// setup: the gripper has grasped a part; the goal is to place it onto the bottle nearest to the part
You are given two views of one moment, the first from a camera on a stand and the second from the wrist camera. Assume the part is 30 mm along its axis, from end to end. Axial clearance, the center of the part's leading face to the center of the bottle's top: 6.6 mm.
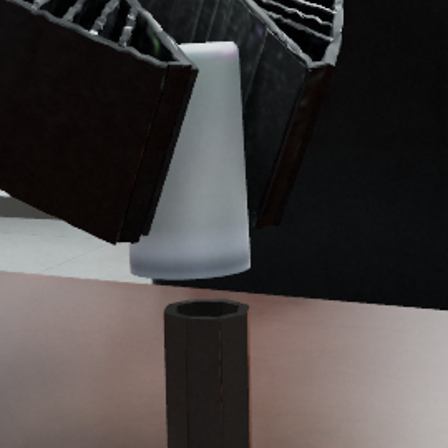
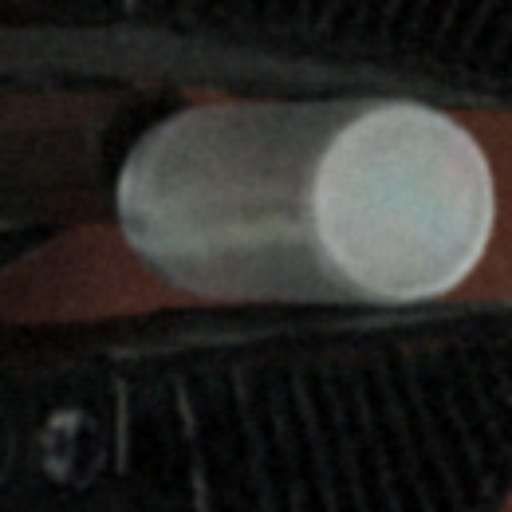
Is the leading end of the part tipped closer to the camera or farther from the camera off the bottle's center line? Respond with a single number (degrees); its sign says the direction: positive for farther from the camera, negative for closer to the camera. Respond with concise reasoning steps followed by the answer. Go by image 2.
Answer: If it were straight, the part would be seen about 28° from end-on
It's seen about 25° from end-on
Its tail end leans 28 - 25 = 3° closer to the camera, so its leading end points farther from the camera
Final answer: 3

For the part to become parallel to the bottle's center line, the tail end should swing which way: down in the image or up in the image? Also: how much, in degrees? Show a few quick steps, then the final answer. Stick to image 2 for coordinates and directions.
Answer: Leading end at (217, 201)
30 mm back along its center line: (405, 202)
If it were straight, that would be at (423, 201)
The difference has a component of 0.4 px down in the image
At about 13.15 px/mm, that's 0.4 / 13.15 = 0.0 mm
Its tail end leans asin(0.0 / 30) = 0° that way
Final answer: 0 degrees

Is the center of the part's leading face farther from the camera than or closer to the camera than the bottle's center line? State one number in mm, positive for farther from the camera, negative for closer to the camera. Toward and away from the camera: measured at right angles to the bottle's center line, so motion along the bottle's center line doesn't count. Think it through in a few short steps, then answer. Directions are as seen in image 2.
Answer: Image 2: leading end at (217, 201), bottle at (152, 155)
Image 1: leading end at (190, 268), bottle at (206, 308)
Let g be the gap along the axis, d the offset away from image 2's camera, and s the offset downward in image 2
s ≈ 4.0 mm
In image 2 it looks 4.7 mm out along the axis: 0.45 g + 0.89 d - 0.02 s = 4.7
In image 1 it looks 5.5 mm out along the axis: 0.97 g - 0.2 d - 0.14 s = 5.5
Solving: g = 6.7 mm, d = 2.0 mm
Final answer: 2.0

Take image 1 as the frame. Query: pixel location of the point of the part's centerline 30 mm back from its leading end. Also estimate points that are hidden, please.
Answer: (177, 44)

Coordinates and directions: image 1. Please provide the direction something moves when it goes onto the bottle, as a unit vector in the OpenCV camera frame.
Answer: [0.04, 0.99, 0.15]

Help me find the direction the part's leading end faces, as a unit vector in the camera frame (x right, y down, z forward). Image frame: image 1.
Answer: [0.07, 0.99, 0.11]

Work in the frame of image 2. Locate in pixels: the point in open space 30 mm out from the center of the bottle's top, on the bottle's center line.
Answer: (348, 150)

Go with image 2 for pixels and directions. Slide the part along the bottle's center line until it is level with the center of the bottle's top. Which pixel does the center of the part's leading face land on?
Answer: (177, 201)

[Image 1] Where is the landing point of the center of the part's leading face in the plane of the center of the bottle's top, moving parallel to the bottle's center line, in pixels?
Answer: (191, 316)

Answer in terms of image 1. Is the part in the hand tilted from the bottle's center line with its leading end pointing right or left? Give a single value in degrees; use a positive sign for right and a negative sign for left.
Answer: 2

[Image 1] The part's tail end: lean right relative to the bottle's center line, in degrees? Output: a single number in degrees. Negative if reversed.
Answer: -2

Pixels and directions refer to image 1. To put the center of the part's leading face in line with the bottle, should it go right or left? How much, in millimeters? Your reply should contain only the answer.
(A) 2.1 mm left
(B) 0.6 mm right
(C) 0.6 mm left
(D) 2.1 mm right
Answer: D

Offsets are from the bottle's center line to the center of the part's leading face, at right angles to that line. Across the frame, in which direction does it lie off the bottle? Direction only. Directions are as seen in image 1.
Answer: left
